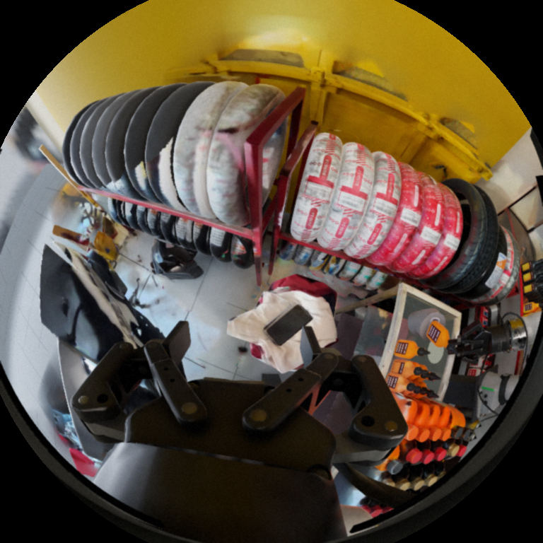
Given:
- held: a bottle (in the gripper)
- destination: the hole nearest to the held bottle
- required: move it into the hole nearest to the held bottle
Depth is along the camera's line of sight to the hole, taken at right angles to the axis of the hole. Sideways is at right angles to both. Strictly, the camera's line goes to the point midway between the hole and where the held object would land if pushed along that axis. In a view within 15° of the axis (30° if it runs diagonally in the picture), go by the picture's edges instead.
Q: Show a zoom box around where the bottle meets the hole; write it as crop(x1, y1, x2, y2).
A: crop(390, 270, 490, 370)
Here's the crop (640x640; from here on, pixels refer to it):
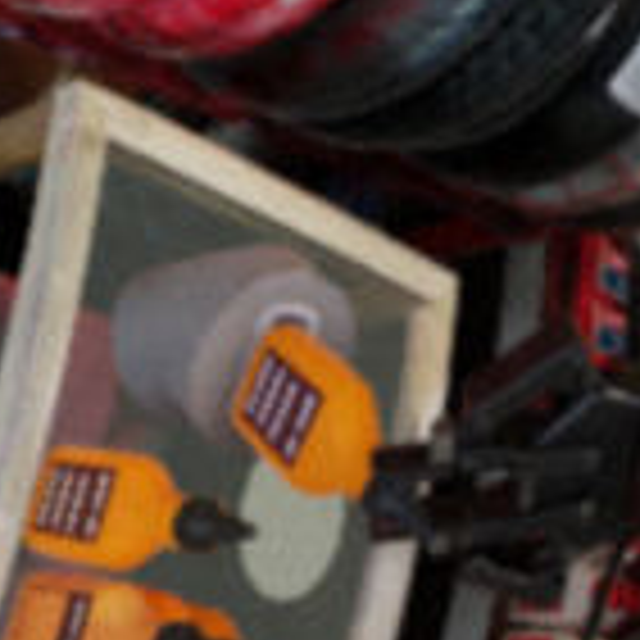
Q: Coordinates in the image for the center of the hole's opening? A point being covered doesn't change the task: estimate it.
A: x=274, y=367
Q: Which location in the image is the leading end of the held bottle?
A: x=267, y=375
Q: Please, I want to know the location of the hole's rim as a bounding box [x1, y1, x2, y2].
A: [238, 313, 310, 419]
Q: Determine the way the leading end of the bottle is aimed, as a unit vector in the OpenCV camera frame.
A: [0.20, -0.19, 0.96]
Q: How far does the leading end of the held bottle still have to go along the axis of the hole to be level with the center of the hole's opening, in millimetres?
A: Hard to tell from this far: about 0 to 55 mm. A closer look would help.
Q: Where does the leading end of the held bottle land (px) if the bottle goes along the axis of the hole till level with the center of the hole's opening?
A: x=264, y=371
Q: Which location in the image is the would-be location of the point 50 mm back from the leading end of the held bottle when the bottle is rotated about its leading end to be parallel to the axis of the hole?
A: x=307, y=422
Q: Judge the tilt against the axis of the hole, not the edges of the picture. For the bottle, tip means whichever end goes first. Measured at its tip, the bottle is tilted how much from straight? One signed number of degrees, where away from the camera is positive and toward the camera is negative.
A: -3°
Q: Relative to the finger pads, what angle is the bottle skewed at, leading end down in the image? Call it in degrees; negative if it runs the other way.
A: -3
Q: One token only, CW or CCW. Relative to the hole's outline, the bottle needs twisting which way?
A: CCW
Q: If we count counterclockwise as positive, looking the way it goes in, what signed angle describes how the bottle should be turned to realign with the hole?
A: 7°
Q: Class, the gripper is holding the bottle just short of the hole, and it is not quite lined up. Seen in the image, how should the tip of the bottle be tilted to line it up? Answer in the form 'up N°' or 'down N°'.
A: up 4°
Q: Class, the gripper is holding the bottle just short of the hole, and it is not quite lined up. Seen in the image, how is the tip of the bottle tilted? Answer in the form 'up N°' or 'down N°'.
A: down 4°
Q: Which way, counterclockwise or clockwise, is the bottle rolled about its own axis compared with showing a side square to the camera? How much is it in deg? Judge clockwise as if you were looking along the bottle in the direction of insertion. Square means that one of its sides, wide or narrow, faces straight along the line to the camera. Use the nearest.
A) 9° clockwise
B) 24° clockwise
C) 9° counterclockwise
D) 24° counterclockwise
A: D
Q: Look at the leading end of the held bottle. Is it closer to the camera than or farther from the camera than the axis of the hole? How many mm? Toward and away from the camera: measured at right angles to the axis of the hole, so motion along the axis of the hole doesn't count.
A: Hard to tell from this view: probably between 12 mm closer and 1 mm farther. A closer look or another angle would help.
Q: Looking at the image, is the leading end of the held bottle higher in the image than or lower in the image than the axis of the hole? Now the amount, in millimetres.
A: Unclear from this view: probably between 2 mm lower and 12 mm lower. I'd look again from closer, or from another side.
